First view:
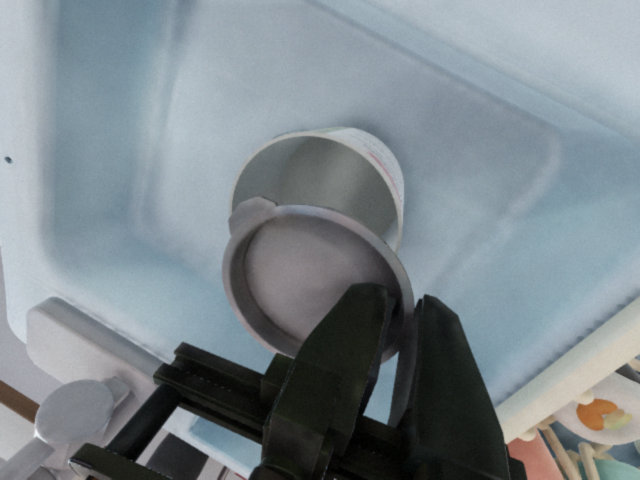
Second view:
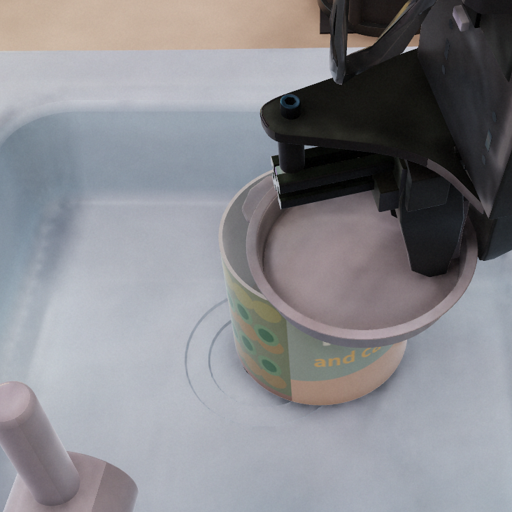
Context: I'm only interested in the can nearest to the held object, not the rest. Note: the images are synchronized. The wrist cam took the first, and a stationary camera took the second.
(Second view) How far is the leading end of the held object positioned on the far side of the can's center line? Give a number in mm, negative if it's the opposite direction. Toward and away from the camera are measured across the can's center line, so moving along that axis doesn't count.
-15.9
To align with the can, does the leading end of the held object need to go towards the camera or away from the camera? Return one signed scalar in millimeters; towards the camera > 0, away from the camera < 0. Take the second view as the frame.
-15.9
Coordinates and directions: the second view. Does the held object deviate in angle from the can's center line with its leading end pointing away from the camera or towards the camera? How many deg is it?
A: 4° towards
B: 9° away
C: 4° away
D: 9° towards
C
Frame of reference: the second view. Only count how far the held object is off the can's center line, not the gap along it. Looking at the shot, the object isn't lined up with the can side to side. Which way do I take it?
Left
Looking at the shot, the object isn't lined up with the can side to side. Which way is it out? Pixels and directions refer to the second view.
Right
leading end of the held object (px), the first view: [319, 283]
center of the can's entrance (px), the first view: [309, 227]
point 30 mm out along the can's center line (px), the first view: [275, 265]
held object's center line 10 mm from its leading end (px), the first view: [310, 299]
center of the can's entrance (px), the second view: [318, 230]
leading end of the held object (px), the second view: [360, 261]
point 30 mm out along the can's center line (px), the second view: [317, 159]
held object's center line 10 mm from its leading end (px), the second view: [361, 241]
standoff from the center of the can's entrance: 3.6 mm
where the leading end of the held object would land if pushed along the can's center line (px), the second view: [359, 269]
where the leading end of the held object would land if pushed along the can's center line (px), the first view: [322, 278]
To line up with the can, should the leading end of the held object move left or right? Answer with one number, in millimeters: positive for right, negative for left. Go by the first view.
-4.6
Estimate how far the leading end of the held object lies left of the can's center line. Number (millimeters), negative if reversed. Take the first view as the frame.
-4.6
